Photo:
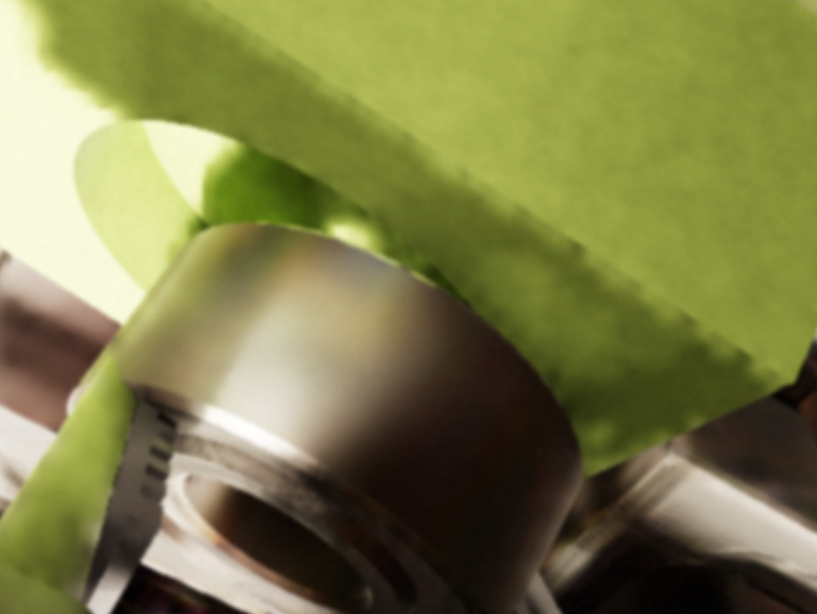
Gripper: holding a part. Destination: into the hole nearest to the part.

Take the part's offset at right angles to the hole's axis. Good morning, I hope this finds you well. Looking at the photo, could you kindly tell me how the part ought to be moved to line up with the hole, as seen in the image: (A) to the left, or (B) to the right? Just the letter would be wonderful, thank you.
A
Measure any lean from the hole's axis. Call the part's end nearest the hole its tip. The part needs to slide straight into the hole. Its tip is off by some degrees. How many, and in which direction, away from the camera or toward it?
4 degrees, away from the camera.
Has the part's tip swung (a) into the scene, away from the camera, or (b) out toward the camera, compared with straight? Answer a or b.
a
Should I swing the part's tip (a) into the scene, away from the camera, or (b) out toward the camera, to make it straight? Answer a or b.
b
